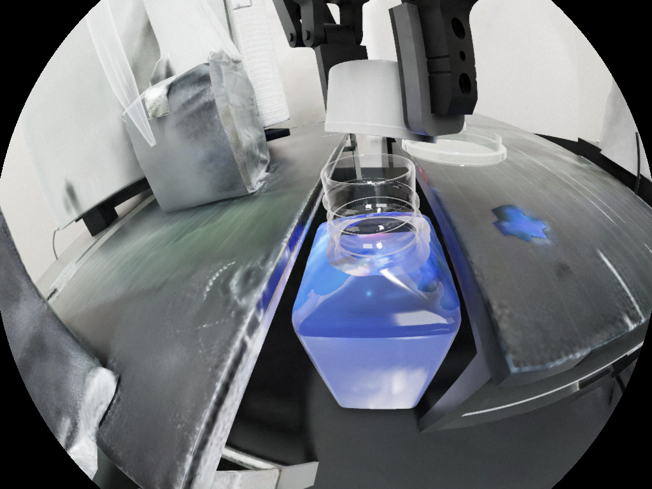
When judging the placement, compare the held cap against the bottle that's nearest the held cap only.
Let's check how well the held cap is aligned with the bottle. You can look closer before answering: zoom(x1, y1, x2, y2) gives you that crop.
zoom(270, 50, 450, 230)
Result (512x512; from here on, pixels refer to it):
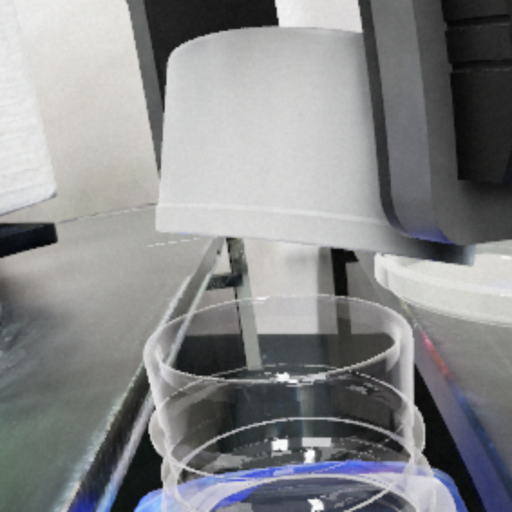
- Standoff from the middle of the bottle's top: 0.88 cm
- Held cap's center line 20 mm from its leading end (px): (324, 93)
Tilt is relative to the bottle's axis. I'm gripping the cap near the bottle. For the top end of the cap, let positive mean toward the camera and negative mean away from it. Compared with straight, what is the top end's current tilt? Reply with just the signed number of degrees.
-8.8
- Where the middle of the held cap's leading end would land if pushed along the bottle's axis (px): (322, 305)
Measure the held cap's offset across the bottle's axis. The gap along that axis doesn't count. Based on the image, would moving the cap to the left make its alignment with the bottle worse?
No
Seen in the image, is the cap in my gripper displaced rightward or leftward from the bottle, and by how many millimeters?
Rightward, 6.1 mm
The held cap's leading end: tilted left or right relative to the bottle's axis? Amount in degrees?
Left, 11.2°
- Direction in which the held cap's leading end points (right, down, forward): [-0.03, 0.87, 0.49]
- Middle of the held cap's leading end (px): (315, 242)
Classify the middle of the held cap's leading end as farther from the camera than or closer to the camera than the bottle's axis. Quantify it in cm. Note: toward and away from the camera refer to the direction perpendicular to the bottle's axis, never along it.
Farther, 0.81 cm
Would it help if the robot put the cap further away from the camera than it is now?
No
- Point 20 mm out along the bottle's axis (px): (253, 166)
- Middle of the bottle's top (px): (276, 327)
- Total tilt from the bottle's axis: 14.2°
